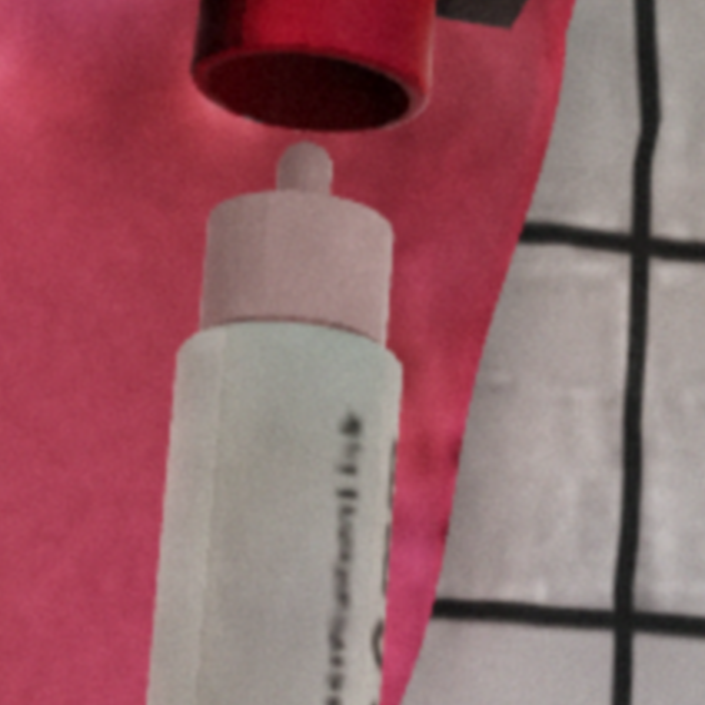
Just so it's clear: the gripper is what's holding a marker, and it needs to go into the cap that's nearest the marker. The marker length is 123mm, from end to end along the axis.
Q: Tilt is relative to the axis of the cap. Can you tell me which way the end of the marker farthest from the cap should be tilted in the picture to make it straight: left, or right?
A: Left
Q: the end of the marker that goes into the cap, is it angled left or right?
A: left
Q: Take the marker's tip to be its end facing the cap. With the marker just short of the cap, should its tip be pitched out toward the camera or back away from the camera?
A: Out toward the camera
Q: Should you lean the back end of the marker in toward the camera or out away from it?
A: away
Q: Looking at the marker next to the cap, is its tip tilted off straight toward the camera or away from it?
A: Its tip is tilted off away from the camera.
